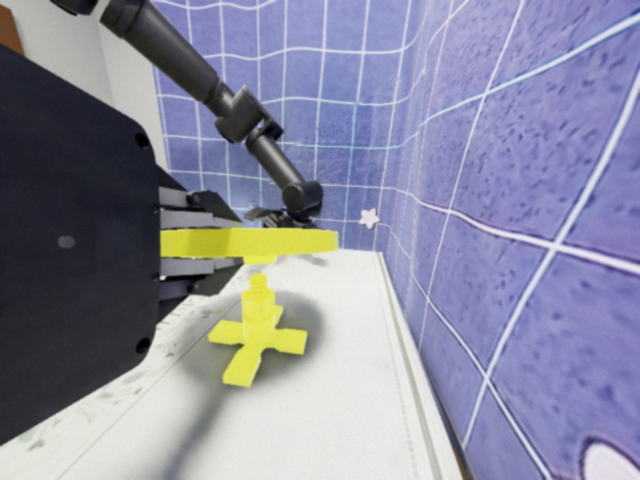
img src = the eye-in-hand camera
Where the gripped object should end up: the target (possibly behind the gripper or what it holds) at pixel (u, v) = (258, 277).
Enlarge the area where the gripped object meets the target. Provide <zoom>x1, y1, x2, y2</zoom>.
<zoom>220, 210, 320, 310</zoom>
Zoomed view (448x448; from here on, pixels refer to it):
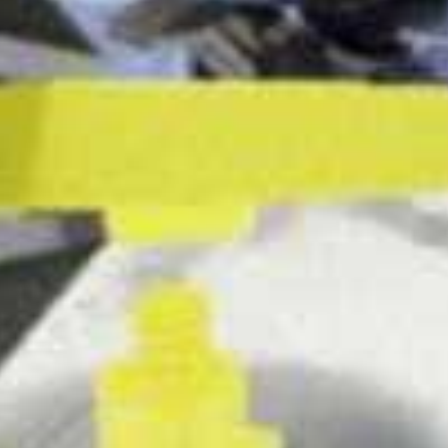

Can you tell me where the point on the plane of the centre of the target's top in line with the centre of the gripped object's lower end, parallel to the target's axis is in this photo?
(177, 300)

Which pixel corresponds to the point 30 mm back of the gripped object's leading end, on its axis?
(174, 124)

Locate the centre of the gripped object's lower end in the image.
(176, 234)

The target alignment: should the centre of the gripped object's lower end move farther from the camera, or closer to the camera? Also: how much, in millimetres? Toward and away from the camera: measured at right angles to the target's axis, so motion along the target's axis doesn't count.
Unclear from this view: probably between 2.0 mm closer and 9.0 mm farther. I'd look again from closer, or from another side.

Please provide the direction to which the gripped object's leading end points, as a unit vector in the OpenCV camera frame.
[0.02, 1.00, -0.02]

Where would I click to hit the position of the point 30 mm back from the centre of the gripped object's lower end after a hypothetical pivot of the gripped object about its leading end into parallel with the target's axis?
(173, 129)

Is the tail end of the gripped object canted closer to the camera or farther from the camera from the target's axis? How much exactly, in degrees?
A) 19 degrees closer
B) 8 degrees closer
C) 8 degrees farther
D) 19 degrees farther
D
